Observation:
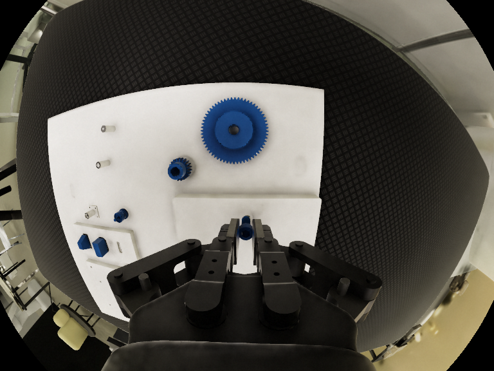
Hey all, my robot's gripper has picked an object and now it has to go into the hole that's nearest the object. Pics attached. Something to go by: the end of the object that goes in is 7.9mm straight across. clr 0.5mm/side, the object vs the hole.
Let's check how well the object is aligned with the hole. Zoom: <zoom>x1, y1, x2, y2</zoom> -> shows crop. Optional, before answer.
<zoom>190, 180, 290, 280</zoom>
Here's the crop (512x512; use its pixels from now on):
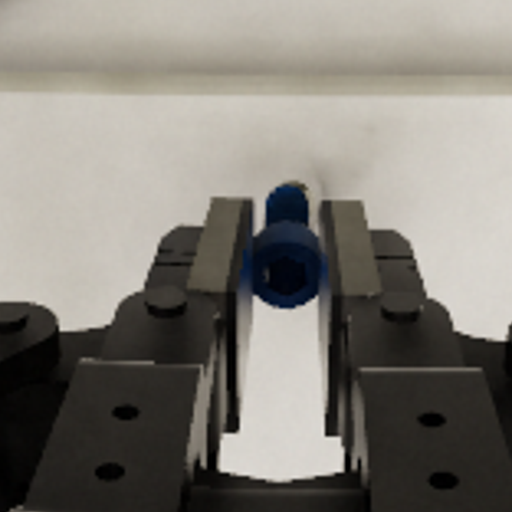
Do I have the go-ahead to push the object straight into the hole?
No. Shift the object 1.0 mm right and 3.6 mm away from the camera. Then slide it straight in.
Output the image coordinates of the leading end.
(286, 203)
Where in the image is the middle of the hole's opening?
(292, 203)
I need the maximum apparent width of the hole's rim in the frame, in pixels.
47
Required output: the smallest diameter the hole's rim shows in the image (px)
42
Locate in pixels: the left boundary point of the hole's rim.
(268, 204)
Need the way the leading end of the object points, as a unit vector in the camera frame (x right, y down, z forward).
[0.00, -0.25, 0.97]
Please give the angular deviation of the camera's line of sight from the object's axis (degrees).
24.8
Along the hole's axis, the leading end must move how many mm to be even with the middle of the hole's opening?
7.6 mm
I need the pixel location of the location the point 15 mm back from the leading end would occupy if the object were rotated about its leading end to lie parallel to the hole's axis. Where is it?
(288, 239)
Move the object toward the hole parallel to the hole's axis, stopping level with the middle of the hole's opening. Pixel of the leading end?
(286, 186)
